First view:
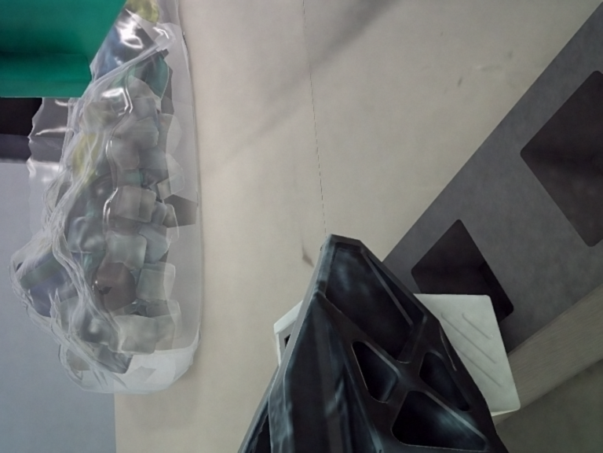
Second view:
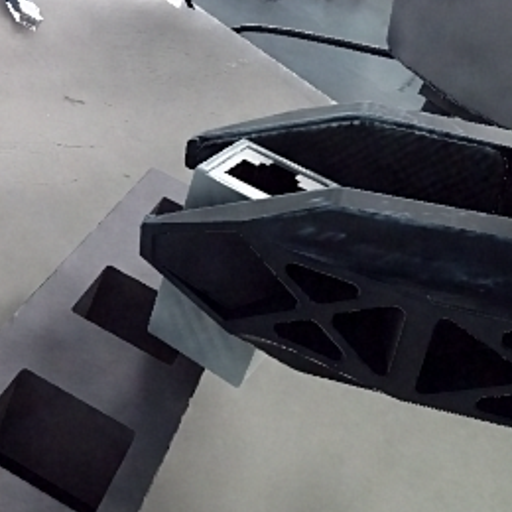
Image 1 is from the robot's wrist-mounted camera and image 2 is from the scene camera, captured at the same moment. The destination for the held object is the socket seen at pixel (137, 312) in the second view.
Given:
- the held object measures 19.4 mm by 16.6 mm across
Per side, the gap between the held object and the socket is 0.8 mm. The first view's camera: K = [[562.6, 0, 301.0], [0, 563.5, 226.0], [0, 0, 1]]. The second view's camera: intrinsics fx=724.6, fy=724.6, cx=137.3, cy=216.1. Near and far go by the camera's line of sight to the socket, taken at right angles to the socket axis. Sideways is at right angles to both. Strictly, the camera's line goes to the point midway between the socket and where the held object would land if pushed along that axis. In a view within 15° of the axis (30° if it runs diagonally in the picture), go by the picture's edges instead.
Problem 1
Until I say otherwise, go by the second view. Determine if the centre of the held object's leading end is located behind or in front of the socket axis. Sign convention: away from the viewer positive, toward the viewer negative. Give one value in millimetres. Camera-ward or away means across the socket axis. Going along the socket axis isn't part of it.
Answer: -2

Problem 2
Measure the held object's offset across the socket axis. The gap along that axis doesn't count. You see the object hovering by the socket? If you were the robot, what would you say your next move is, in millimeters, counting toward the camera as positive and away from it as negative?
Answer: -2 mm

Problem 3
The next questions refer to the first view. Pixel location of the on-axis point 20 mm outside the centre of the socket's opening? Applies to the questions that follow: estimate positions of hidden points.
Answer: (376, 294)

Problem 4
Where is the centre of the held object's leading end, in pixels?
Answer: (475, 361)

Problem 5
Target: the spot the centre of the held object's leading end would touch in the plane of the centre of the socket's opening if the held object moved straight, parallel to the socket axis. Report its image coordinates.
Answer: (490, 358)

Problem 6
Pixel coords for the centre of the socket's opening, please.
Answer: (457, 288)

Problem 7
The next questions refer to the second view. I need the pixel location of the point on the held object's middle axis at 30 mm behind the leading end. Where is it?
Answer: (262, 202)

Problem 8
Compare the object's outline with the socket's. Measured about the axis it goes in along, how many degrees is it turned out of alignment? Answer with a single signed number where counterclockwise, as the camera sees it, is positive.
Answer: -13.2 degrees

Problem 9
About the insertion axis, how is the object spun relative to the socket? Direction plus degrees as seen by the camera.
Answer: CW 13.2°

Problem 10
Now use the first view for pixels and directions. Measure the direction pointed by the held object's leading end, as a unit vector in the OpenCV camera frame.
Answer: [0.91, 0.06, 0.41]

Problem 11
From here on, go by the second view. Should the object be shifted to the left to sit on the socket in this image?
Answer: Yes

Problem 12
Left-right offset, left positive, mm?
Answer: -15 mm

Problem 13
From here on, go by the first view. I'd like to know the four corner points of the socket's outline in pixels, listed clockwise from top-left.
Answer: (459, 217), (515, 309), (454, 358), (409, 270)

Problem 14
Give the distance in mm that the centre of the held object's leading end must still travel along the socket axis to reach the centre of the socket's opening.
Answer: 4 mm

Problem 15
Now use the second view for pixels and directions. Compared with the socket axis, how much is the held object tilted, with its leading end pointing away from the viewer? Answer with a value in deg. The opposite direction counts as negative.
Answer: 2.9

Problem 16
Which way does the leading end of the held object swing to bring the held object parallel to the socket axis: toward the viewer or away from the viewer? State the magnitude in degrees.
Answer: Toward, 2.9°

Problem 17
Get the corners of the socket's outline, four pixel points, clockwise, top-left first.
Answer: (108, 263), (200, 313), (171, 367), (69, 310)

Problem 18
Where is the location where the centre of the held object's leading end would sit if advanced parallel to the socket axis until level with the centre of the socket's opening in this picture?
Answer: (204, 352)

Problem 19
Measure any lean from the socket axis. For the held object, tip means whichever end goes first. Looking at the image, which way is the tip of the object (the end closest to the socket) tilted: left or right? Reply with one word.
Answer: right

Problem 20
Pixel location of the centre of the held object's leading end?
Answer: (212, 337)
